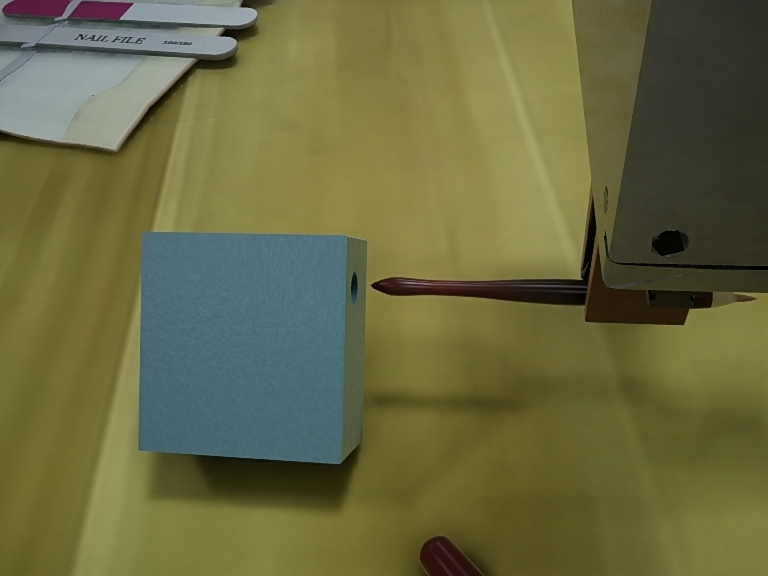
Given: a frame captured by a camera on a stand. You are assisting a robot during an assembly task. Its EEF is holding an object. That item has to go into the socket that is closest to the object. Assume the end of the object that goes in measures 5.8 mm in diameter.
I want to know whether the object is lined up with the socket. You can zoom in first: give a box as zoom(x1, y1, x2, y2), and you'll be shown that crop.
zoom(340, 200, 490, 350)
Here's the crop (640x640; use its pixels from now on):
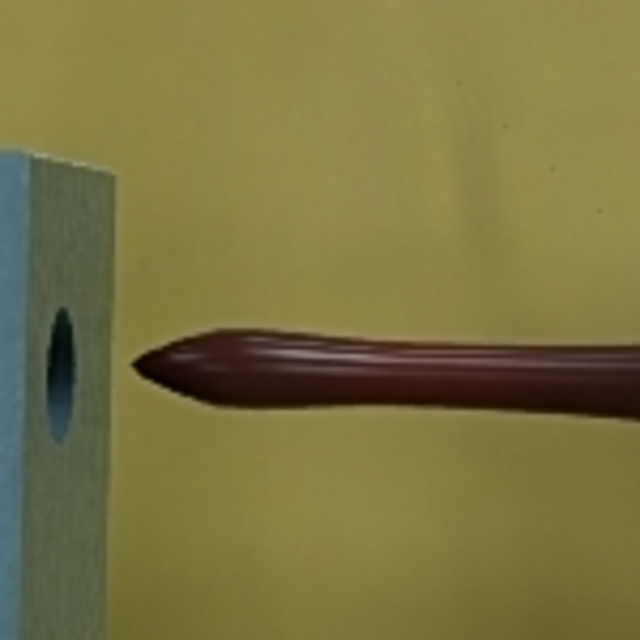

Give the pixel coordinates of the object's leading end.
(129, 365)

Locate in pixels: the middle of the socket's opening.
(61, 375)

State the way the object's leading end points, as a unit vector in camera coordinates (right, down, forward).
[-0.99, -0.03, 0.13]

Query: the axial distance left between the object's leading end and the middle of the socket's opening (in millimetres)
4.3

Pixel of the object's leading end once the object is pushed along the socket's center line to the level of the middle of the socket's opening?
(70, 363)

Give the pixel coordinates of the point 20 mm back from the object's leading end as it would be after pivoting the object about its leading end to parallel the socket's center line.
(412, 373)

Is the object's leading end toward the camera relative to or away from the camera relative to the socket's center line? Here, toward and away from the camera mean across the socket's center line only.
away

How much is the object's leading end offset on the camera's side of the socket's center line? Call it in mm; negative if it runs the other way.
-3.1

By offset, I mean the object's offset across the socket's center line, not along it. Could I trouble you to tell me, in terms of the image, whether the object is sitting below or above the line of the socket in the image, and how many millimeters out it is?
Above, 0.9 mm

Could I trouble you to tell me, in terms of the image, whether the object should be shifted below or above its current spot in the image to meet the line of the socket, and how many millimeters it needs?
Below, 0.9 mm
